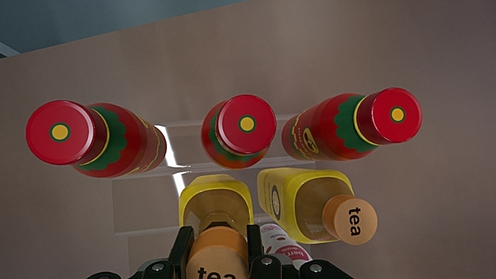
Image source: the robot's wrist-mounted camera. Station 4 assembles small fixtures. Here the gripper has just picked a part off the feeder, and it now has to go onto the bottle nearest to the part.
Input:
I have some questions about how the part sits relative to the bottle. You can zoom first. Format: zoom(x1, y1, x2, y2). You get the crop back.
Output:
zoom(170, 179, 270, 279)
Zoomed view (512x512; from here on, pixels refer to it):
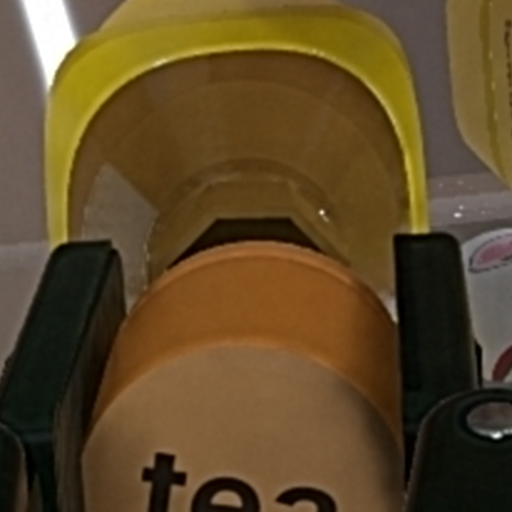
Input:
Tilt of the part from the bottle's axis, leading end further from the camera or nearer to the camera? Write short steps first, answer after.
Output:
Leading end at (260, 378)
20 mm back along its center line: (243, 496)
If it were straight, that would be at (268, 448)
The difference has a component of 45.4 px further from the camera
At about 11.28 px/mm, that's 45.4 / 11.28 = 4.0 mm
Its rear end leans asin(4.0 / 20) = 12° that way, so its leading end points nearer to the camera
Final answer: nearer
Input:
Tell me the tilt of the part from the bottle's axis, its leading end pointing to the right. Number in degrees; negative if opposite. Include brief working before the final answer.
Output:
Leading end at (260, 378)
20 mm back along its center line: (243, 496)
If it were straight, that would be at (268, 448)
The difference has a component of 30.9 px to the left
At about 11.17 px/mm, that's 30.9 / 11.17 = 2.8 mm
Its rear end leans asin(2.8 / 20) = 8° that way, so its leading end points to the right
Final answer: 8
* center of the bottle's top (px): (251, 306)
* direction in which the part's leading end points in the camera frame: [-0.01, -0.15, 0.99]
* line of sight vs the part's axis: 30 degrees
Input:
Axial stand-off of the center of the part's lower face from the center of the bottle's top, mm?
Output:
Hard to tell when looking along the axis: roughly 22 to 42 mm. A look from the side would settle it.
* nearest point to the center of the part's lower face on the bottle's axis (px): (259, 376)
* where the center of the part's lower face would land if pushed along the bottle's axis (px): (252, 307)
